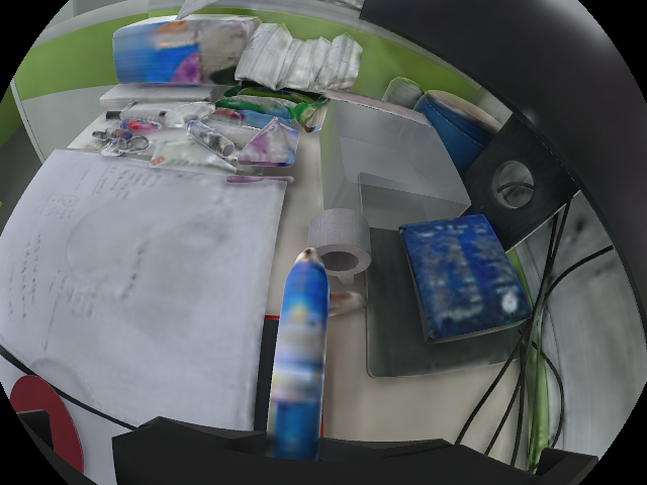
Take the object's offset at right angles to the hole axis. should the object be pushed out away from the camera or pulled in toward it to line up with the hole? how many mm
pushed out away from the camera, 13.4 mm

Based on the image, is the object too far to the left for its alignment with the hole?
Yes
